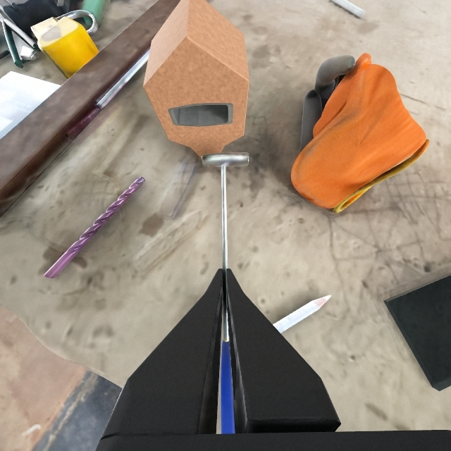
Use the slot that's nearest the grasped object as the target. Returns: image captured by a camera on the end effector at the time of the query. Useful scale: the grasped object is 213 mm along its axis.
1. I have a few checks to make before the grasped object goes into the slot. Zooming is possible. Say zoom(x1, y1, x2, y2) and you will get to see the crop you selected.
zoom(60, 50, 320, 310)
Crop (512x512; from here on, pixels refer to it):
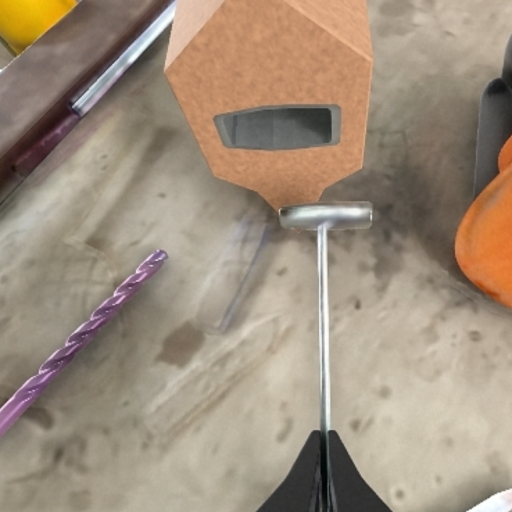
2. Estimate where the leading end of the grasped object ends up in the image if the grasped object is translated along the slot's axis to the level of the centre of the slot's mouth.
(323, 159)
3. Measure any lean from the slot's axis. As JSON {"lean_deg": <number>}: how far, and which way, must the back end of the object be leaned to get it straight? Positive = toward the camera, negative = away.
{"lean_deg": 9}
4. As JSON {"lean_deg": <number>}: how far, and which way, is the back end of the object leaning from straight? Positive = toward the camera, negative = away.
{"lean_deg": -9}
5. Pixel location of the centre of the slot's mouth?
(279, 129)
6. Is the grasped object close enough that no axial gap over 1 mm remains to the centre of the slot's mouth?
No
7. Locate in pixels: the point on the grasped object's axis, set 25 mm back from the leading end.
(327, 259)
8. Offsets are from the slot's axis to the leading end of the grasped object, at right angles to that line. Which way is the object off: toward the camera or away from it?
Away from the camera, 12.5 mm.
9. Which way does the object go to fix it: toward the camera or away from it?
Toward the camera, 12.5 mm.
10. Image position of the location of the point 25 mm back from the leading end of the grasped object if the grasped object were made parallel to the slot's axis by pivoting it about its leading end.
(327, 254)
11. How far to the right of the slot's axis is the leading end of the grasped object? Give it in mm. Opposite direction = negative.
18.6
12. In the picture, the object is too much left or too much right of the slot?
Too much right
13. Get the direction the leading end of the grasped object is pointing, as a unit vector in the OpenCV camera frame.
[-0.02, -0.99, 0.14]
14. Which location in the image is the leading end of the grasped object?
(325, 203)
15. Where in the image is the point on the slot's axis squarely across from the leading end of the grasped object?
(278, 176)
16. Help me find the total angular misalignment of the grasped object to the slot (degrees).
9
